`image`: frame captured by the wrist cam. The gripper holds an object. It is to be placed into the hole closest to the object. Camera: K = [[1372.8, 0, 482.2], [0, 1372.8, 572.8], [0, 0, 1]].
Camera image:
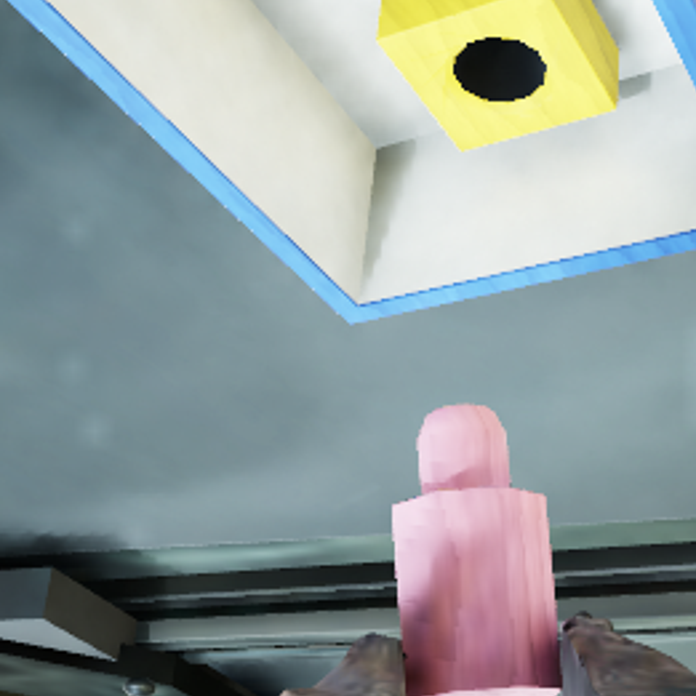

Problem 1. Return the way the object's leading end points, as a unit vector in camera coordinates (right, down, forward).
[-0.08, -0.98, 0.21]
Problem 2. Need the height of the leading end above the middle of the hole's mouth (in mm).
41.6 mm
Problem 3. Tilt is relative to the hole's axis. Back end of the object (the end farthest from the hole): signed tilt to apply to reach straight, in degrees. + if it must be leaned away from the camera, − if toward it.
-8.8°
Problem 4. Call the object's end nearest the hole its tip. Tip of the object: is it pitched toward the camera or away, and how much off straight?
Toward, 8.8°
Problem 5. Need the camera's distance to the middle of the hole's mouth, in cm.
17.6 cm
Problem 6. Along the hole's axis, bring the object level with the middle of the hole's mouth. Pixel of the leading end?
(483,121)
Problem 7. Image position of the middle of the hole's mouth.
(499,77)
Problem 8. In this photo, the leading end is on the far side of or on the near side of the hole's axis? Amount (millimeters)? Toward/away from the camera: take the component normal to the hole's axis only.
far side, 8.2 mm
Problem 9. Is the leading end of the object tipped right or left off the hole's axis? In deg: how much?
left, 9.0°
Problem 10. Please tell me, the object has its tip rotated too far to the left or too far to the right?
Too far to the left.
